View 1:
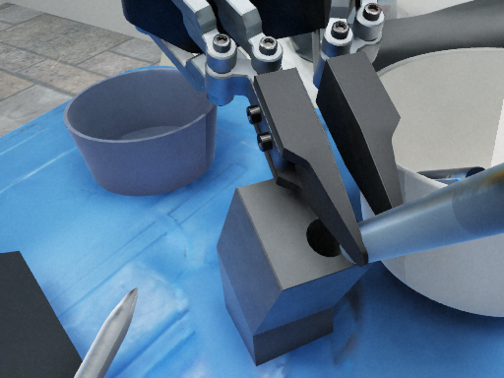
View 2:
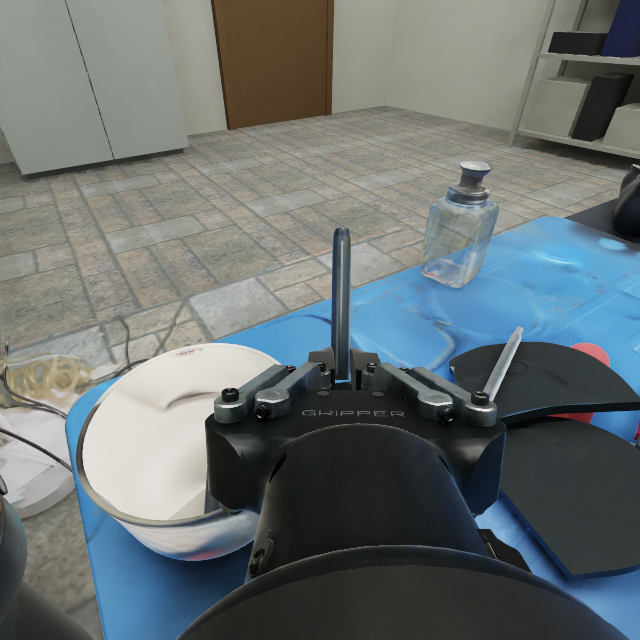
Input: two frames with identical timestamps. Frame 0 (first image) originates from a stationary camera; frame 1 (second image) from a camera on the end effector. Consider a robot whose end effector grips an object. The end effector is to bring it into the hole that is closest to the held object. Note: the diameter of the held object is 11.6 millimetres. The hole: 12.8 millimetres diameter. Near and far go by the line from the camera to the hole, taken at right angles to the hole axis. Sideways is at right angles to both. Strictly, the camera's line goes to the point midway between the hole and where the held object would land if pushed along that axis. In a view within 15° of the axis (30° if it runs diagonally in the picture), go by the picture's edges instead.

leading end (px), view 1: (358, 244)
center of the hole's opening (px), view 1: (327, 237)
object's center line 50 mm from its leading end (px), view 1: (439, 218)
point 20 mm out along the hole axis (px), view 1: (349, 204)
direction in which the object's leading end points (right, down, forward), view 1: [-0.15, 0.20, 0.97]
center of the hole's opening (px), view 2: (353, 387)
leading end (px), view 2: (340, 379)
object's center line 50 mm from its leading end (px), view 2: (341, 295)
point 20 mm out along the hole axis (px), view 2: (349, 354)
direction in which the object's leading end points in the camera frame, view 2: [-0.02, 0.99, -0.10]
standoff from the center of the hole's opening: 3.7 mm
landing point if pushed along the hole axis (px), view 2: (340, 385)
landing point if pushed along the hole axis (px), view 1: (354, 249)
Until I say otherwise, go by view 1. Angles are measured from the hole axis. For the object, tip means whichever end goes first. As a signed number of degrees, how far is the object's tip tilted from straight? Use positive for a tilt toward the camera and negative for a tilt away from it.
-16.5°
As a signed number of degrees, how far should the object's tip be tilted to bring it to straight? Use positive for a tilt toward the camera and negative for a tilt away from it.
+16.5°
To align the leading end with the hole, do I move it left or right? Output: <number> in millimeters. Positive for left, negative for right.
8.5
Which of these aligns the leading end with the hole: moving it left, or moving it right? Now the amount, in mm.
left, 8.5 mm
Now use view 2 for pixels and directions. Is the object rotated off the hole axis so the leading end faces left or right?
left
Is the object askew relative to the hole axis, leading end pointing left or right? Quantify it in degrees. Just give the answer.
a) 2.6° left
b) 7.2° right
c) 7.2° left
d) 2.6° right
c
